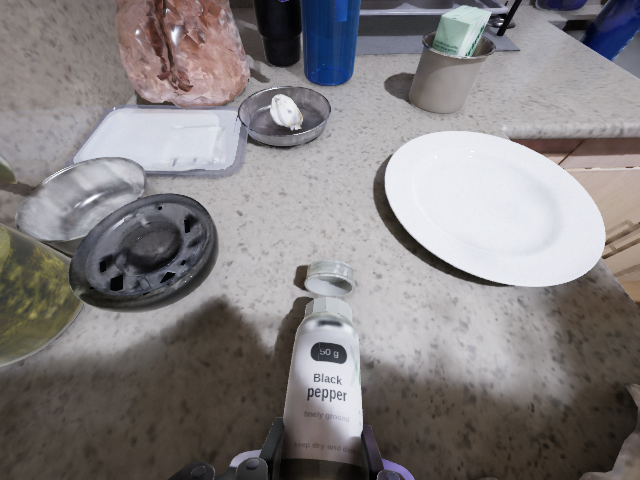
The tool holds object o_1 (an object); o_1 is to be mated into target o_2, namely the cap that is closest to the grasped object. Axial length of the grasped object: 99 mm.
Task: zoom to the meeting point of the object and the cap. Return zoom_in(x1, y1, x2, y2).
zoom_in(200, 200, 480, 480)
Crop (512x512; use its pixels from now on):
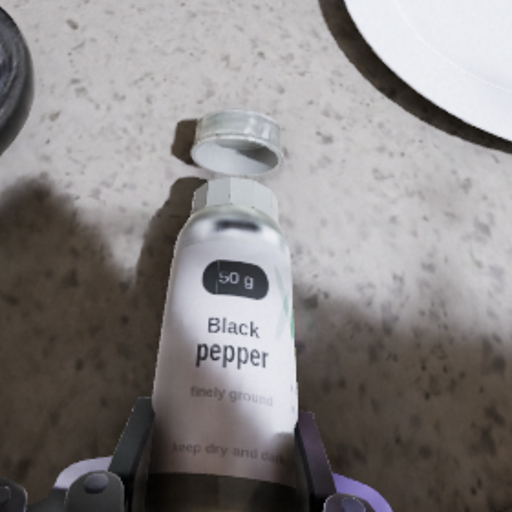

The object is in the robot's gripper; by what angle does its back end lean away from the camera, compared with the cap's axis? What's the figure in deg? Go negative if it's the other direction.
-13

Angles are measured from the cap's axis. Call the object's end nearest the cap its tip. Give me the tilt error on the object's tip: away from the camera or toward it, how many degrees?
Away from the camera, 13°

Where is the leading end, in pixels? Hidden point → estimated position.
(234, 202)

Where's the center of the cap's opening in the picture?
(236, 158)

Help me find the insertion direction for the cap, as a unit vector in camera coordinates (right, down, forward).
[0.08, -0.81, 0.58]

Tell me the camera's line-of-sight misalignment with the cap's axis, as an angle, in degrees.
65°

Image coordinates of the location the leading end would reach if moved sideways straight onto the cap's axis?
(233, 202)

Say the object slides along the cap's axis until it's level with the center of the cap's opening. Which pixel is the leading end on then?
(237, 158)

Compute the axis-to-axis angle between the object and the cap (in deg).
13°
